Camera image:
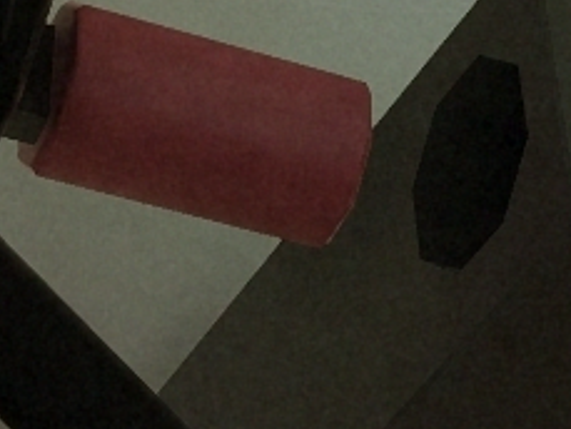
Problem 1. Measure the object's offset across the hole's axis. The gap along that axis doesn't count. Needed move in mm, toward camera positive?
6.4 mm

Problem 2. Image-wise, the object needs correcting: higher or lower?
Higher

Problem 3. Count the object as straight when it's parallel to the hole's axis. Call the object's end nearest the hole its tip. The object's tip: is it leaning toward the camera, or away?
toward

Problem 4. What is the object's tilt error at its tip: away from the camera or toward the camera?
The tip is off by 7° toward the camera.

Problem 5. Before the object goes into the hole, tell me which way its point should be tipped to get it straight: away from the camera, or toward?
Away
